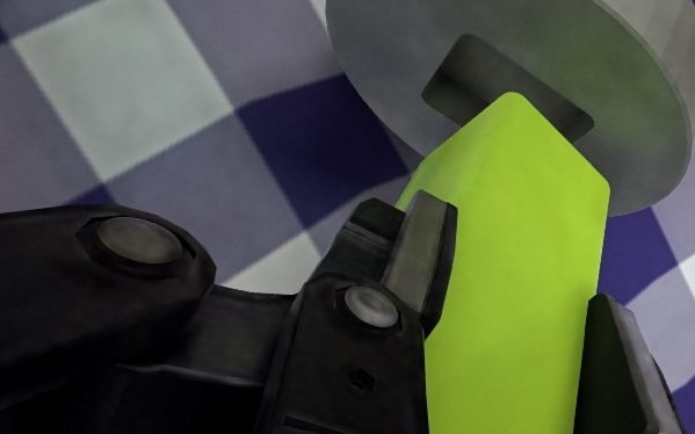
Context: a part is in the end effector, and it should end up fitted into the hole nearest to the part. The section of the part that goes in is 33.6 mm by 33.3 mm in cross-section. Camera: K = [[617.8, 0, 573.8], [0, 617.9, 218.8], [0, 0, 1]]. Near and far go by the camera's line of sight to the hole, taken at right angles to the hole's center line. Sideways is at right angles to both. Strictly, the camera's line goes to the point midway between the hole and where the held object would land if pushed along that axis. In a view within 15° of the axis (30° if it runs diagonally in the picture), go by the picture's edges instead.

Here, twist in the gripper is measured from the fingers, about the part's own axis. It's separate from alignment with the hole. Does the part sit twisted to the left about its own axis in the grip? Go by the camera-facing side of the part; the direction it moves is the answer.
no
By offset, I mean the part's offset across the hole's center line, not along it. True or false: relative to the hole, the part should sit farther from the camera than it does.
False
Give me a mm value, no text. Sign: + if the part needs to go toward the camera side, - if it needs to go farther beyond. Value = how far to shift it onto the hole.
1.6
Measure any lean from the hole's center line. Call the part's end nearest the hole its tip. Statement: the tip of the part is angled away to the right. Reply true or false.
false
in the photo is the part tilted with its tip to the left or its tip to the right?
left
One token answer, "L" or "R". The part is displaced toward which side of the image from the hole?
R
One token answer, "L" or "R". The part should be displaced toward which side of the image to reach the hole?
L
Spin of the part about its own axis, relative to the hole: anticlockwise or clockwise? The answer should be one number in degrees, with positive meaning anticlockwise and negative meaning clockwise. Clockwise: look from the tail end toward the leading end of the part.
-11
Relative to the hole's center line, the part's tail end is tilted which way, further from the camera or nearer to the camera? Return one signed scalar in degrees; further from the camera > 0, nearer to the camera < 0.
-25
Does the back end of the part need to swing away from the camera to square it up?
Yes
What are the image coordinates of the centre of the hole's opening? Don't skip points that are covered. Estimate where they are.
x=503, y=109
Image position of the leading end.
x=516, y=172
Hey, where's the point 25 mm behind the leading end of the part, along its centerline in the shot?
x=491, y=242
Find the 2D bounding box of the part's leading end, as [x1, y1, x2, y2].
[420, 82, 614, 245]
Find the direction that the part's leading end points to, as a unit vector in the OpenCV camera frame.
[0.13, -0.62, 0.77]
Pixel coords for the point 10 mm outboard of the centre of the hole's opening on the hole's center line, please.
x=486, y=141
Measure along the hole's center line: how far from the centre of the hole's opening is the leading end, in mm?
12.6 mm
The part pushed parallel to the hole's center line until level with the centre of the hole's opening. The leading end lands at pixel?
x=536, y=131
